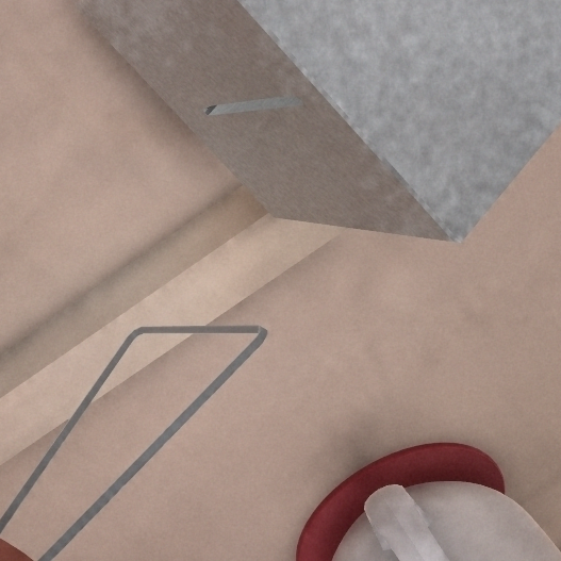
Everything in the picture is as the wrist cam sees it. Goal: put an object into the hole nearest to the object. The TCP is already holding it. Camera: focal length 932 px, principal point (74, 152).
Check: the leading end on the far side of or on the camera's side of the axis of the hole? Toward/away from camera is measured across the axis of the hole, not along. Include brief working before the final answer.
Leading end at (197, 326), hole at (246, 106)
Gap along the axis ≈ 38.7 mm
Pushed straight in, it lands at (337, 168)
Its miss has a component of 11.8 px towards the camera
Scale that way ≈ 1.86 px/mm
Offset = 11.8 / 1.86 = 6.3 mm
=> Camera's side

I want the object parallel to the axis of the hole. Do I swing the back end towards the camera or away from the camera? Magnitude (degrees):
16° away
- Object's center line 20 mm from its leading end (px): (129, 414)
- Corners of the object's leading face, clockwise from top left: (137, 325), (267, 322), (272, 327), (141, 329)
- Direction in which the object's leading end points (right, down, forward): [0.62, -0.64, 0.44]
